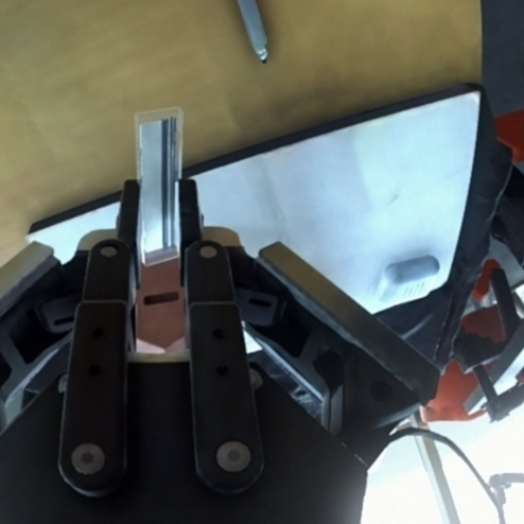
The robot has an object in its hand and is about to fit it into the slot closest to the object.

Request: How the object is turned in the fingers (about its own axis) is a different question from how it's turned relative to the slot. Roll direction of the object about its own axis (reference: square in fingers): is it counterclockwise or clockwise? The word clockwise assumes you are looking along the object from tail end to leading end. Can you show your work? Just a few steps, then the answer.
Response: Across its leading end, its midline runs from [143, 264] to [178, 254]
Square in the fingers, that would run from [142, 259] to [180, 258]
So it's rolled about 23° counterclockwise
Answer: Counterclockwise

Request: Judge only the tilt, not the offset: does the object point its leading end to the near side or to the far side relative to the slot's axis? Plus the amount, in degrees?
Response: Near side, 1 degree

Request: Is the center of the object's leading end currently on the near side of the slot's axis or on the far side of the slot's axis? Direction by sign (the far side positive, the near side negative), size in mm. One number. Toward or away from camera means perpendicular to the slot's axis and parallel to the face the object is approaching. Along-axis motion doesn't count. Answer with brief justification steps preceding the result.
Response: Leading end at [161, 259], slot at [161, 298]
Gap along the axis ≈ 33.3 mm
Pushed straight in, it lands at [176, 302]
Its miss has a component of 9.3 px to the near side
Scale that way ≈ 1.57 px/mm
Offset = 9.3 / 1.57 = 5.9 mm
Answer: -5.9

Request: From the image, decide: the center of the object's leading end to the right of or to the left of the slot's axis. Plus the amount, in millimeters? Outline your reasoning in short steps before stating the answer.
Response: Leading end at [161, 259], slot at [161, 298]
Gap along the axis ≈ 33.3 mm
Pushed straight in, it lands at [176, 302]
Its miss has a component of 12.6 px right
Scale that way ≈ 1.98 px/mm
Offset = 12.6 / 1.98 = 6.4 mm
Answer: Right, 6.4 mm

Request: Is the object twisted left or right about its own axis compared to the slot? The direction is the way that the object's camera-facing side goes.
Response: Right

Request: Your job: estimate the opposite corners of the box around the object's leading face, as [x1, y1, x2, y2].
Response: [142, 251, 180, 267]

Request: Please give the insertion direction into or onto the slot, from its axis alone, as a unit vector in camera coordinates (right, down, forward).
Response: [0.14, 0.74, 0.66]

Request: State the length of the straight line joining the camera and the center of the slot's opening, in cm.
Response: 19.2 cm

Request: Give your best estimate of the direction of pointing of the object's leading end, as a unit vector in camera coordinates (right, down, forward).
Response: [-0.06, 0.80, 0.60]

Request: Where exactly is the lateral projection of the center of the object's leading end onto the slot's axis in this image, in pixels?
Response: [144, 254]

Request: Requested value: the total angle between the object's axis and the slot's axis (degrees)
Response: 12 degrees
